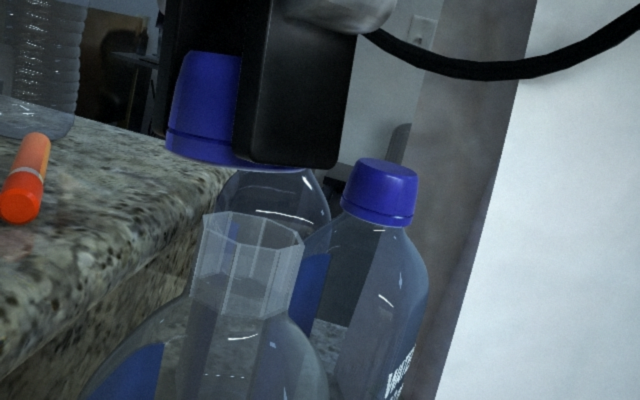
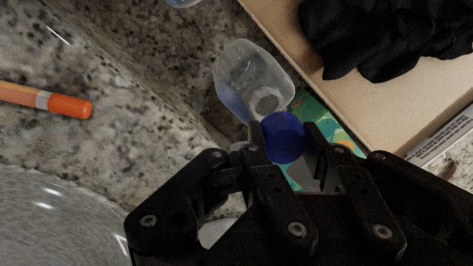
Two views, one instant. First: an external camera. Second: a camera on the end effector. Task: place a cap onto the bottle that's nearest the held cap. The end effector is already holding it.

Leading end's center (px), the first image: x=238, y=159
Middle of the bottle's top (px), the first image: x=253, y=230
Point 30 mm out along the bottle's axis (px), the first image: x=283, y=108
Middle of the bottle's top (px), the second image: x=270, y=109
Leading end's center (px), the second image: x=279, y=131
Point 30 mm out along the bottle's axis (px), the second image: x=281, y=124
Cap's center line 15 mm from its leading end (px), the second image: x=283, y=142
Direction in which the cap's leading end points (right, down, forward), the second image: [-0.02, -0.46, 0.89]
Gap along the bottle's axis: 18 mm
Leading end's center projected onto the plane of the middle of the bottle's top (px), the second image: x=272, y=122
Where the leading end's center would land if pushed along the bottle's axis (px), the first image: x=221, y=234

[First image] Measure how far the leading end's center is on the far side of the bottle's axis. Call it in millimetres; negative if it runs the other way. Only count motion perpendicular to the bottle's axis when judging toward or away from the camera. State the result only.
-8

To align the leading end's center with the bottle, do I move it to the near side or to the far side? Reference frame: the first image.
Far side

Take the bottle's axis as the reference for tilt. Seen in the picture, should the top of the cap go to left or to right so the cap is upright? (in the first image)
right

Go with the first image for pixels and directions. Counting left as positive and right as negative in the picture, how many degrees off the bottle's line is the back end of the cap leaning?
6°

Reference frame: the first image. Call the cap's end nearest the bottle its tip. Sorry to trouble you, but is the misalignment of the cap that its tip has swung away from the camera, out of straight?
No
